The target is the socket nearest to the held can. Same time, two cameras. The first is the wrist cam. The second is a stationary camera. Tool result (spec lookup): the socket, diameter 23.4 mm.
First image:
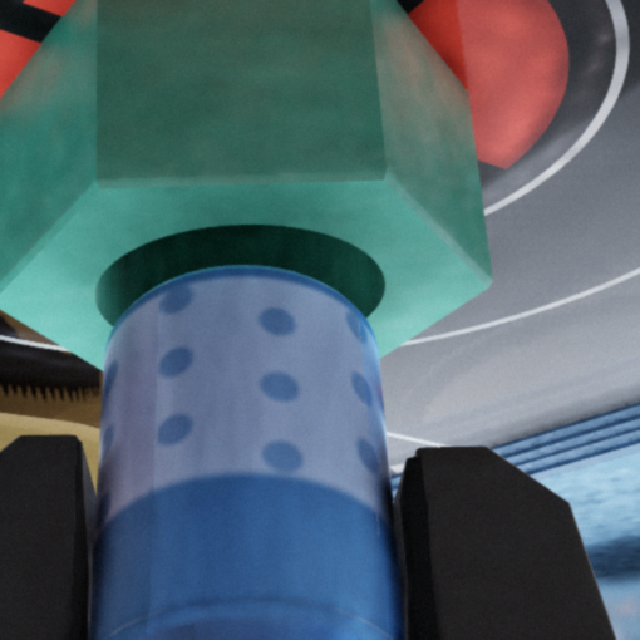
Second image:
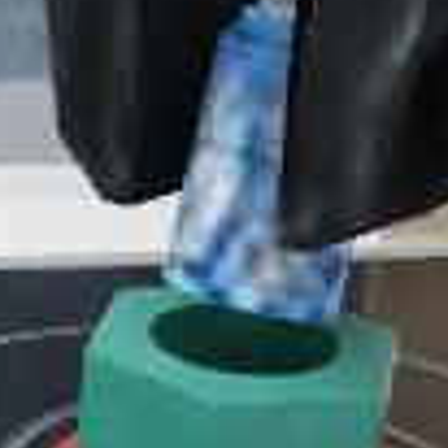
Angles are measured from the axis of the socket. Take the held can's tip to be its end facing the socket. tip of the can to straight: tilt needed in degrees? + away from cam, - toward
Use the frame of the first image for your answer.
-16°
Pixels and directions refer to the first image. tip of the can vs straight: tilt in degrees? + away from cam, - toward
+16°
